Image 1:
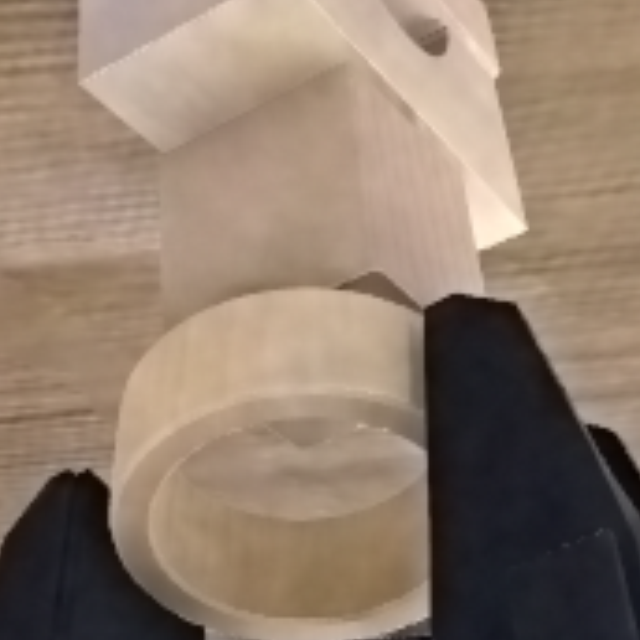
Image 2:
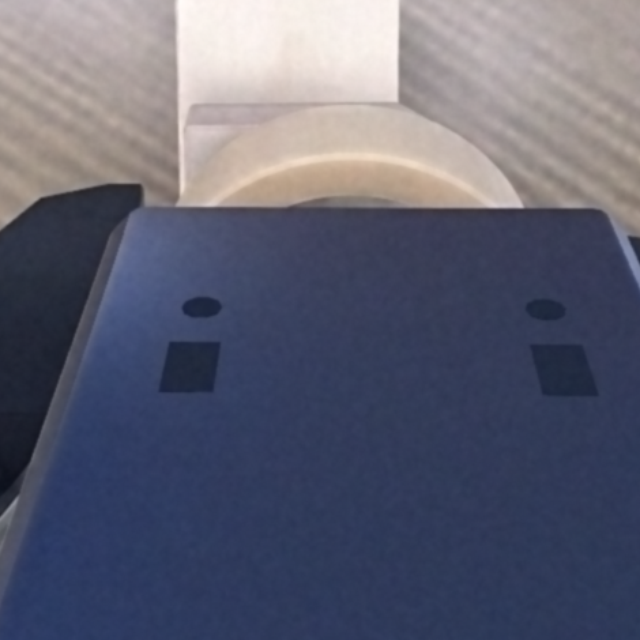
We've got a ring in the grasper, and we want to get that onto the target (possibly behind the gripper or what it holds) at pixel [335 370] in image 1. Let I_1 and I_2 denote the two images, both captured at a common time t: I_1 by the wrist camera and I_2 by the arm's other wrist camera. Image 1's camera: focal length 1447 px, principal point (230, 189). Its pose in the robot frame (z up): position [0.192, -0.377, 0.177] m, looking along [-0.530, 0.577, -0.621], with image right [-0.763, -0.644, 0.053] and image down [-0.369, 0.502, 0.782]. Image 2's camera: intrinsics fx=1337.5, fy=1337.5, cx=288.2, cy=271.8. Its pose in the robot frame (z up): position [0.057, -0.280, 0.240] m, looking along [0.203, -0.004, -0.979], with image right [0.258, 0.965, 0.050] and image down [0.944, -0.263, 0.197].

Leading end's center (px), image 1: (303, 425)
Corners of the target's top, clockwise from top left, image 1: (158, 362), (379, 267), (505, 378), (299, 456)
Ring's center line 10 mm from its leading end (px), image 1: (305, 495)
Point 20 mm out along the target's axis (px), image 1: (354, 531)
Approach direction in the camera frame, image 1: [-0.05, -0.78, 0.62]
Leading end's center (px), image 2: (347, 284)
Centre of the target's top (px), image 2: (312, 248)
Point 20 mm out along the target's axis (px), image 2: (325, 284)
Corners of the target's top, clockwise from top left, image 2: (181, 122), (440, 118), (436, 368), (187, 374)
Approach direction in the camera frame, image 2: [-0.05, -0.20, 0.98]
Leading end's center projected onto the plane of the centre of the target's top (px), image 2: (341, 271)
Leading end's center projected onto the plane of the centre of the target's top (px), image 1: (298, 371)
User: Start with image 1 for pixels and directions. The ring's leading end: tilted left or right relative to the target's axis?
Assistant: Right
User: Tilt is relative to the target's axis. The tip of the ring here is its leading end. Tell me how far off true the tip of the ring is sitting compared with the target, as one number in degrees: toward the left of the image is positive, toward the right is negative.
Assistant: -2°
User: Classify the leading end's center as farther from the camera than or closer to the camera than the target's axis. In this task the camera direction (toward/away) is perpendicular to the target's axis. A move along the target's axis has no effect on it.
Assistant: Closer
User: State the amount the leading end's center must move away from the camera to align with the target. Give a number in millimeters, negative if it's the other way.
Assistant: +0.8
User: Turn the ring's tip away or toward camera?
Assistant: toward
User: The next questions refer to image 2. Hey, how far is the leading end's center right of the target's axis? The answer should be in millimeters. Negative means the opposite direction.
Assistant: +3.4
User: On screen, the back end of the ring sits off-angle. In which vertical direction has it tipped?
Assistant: Down
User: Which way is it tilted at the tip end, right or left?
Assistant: right
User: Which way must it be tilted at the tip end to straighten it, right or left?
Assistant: left
